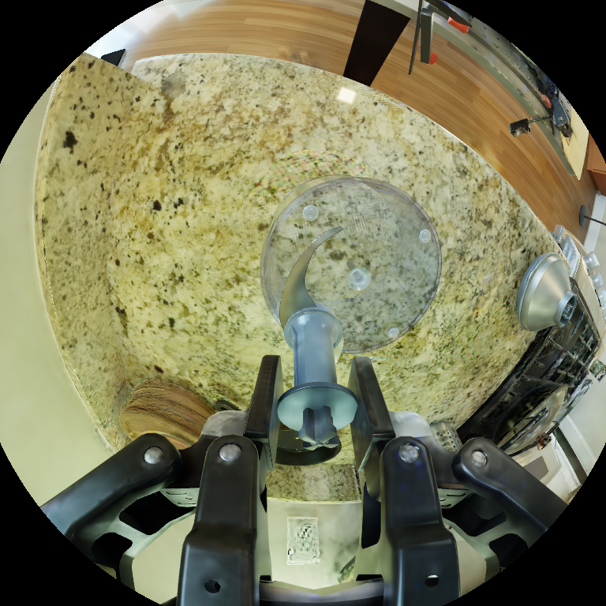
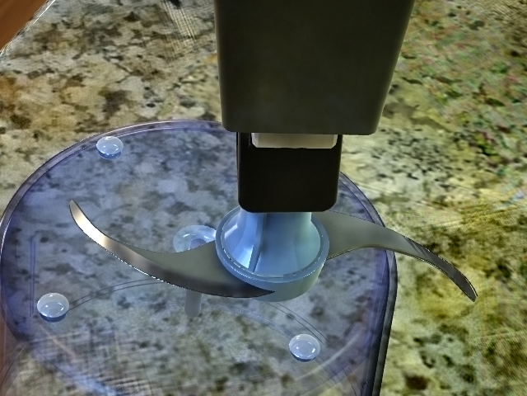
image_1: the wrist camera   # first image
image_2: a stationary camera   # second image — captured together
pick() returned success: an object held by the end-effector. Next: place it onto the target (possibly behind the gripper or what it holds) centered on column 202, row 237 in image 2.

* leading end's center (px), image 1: (312, 324)

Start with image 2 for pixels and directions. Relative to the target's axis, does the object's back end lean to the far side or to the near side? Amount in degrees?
near side, 1 deg
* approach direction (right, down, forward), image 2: [-0.11, 0.74, 0.67]
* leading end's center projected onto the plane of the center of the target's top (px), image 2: (260, 314)
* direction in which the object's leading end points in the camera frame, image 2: [-0.08, 0.72, 0.68]
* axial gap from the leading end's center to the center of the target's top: 19.2 mm
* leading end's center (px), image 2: (269, 264)
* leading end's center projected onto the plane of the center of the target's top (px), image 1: (311, 307)
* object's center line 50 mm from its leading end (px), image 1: (316, 398)

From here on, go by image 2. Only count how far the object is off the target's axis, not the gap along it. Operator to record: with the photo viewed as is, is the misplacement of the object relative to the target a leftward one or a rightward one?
Rightward
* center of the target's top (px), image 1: (359, 281)

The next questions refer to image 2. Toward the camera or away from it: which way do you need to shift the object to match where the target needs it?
Away

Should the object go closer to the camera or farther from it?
Farther
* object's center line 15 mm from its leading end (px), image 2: (274, 223)
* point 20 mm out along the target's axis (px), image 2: (207, 185)

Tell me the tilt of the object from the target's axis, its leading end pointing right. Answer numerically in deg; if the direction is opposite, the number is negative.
1
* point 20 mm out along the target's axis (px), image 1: (369, 297)
